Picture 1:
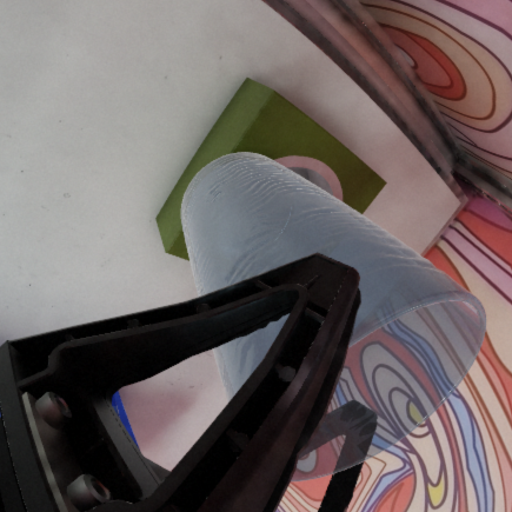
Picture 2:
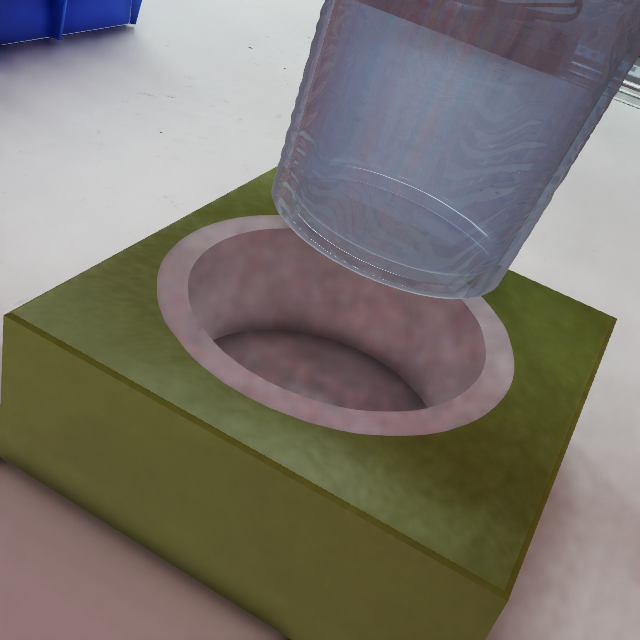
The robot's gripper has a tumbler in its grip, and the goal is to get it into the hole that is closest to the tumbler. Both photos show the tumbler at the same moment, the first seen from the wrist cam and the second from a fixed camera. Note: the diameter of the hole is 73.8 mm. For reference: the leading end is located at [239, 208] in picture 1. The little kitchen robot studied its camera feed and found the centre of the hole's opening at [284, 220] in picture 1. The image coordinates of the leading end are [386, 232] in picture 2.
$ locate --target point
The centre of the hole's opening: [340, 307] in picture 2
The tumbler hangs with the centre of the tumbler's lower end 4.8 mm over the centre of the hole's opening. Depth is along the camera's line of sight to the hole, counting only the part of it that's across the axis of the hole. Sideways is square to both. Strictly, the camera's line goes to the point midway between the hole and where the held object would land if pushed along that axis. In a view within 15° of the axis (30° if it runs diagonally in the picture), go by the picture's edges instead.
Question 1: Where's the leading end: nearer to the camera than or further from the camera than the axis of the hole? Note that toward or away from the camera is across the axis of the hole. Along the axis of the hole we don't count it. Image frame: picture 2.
further
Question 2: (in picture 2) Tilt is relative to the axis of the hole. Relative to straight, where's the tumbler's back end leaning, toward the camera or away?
It's leaning away from the camera.
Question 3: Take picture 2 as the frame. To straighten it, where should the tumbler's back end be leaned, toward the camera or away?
It should be leaned toward the camera.
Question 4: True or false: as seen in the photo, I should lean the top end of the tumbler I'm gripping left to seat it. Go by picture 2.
True
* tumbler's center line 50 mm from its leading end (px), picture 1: [270, 252]
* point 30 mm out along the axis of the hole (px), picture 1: [306, 246]
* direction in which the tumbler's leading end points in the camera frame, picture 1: [-0.33, -0.51, 0.80]
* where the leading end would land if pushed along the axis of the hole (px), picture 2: [381, 247]
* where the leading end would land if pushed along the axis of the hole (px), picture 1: [236, 204]
